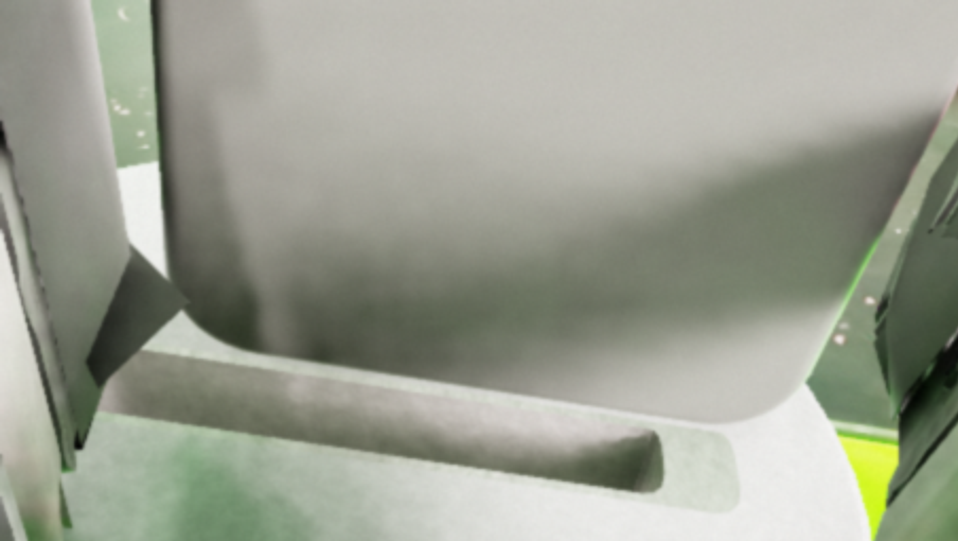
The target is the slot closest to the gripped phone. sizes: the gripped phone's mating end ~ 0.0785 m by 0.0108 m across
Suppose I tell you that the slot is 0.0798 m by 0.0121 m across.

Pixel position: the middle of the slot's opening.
[353, 414]
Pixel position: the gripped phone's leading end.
[485, 369]
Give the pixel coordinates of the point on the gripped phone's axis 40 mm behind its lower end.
[545, 101]
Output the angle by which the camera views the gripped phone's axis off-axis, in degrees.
45°
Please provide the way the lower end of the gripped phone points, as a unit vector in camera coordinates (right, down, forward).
[-0.19, 0.73, 0.65]
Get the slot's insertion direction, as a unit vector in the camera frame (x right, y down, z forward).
[-0.18, 0.79, 0.58]
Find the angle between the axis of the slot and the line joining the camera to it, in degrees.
47°
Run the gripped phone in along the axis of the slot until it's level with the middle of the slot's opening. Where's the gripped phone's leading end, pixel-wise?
[479, 399]
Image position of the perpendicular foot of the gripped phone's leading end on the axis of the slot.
[357, 383]
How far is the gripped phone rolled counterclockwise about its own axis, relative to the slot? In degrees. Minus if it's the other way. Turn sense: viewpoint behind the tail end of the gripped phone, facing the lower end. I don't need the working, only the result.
1
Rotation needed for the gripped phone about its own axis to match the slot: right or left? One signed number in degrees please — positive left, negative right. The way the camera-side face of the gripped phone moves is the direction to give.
1
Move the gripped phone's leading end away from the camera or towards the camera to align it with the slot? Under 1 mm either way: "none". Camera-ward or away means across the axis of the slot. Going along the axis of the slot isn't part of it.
Towards
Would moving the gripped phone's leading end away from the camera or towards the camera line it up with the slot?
Towards
